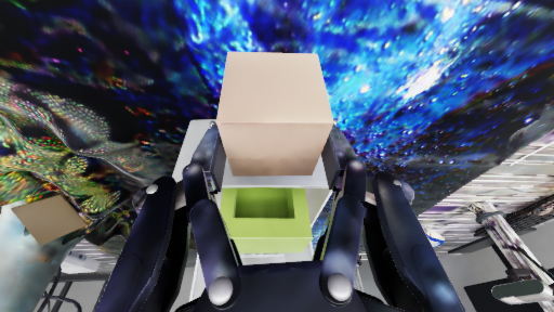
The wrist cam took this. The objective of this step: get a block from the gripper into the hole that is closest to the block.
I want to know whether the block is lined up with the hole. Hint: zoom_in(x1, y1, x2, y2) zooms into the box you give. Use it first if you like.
zoom_in(120, 0, 380, 260)
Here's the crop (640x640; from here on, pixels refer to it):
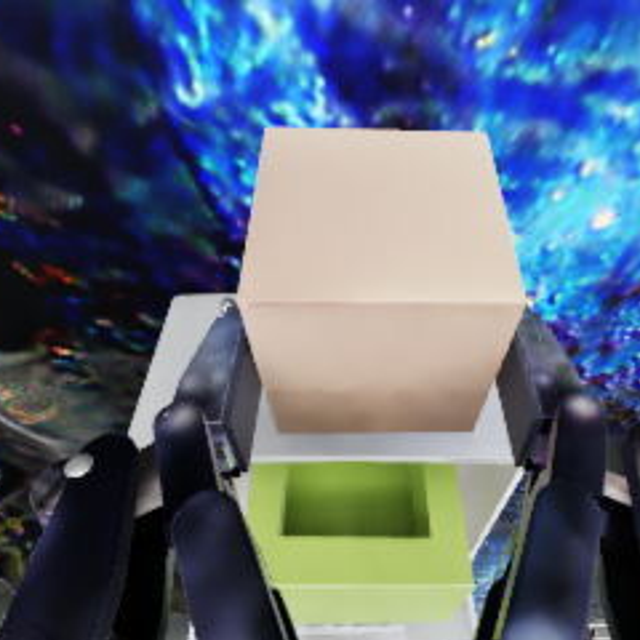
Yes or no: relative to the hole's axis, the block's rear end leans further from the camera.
No
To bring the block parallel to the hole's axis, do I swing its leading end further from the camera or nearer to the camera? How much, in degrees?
9° nearer
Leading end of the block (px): [374, 352]
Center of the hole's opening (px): [355, 469]
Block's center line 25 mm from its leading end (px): [376, 301]
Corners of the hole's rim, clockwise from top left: [289, 409], [417, 415], [431, 538], [277, 536]
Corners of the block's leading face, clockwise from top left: [290, 284], [452, 286], [473, 433], [276, 435]
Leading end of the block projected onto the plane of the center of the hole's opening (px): [354, 468]
